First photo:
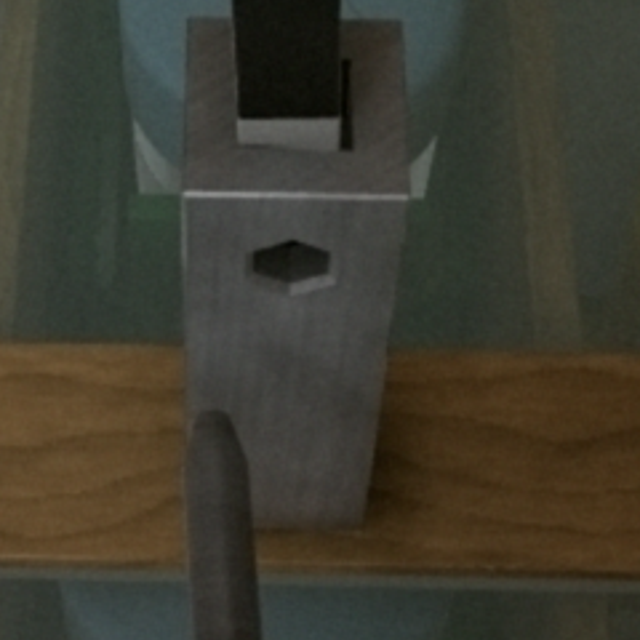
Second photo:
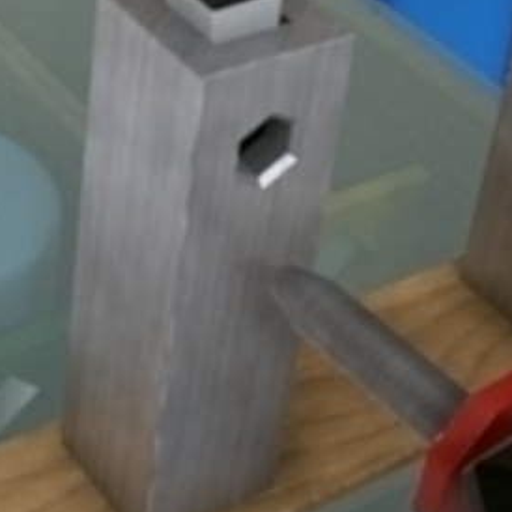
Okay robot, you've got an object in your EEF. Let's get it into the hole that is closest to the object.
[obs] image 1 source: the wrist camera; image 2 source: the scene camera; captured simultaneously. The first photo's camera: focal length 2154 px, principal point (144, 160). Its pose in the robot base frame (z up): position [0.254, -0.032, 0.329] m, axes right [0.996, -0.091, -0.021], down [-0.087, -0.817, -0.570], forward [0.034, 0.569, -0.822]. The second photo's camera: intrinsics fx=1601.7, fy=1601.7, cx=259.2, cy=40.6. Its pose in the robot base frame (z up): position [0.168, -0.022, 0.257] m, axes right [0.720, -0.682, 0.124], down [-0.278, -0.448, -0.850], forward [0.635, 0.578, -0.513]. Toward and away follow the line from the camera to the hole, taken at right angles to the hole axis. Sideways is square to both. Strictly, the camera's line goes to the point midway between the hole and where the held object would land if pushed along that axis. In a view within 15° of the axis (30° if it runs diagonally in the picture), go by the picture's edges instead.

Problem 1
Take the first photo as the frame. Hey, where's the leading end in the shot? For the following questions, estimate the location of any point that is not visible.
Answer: (211, 416)
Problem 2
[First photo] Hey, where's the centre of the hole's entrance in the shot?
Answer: (291, 267)
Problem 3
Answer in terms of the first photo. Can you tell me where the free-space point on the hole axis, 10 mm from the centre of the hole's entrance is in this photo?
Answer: (291, 363)
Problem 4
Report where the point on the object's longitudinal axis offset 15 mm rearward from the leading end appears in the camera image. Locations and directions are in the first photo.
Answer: (222, 571)
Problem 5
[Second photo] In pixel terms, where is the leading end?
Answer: (281, 276)
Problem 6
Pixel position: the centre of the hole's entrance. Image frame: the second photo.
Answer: (267, 150)
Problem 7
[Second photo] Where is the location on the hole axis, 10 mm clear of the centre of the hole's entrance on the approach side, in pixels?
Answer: (325, 201)
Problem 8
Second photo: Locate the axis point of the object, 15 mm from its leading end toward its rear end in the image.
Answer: (385, 364)
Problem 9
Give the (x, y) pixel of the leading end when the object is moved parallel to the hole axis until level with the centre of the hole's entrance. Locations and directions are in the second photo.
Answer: (208, 205)
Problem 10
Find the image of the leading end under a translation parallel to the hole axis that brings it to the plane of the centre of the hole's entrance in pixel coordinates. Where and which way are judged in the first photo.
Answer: (213, 294)
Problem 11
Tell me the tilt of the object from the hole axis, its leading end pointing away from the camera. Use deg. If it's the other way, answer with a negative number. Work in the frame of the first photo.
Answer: -1
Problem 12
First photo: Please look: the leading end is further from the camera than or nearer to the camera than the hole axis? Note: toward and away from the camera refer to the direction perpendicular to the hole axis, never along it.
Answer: further
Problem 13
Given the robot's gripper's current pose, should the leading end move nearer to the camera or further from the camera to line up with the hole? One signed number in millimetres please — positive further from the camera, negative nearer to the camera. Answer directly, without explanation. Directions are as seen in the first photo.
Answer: -4.8
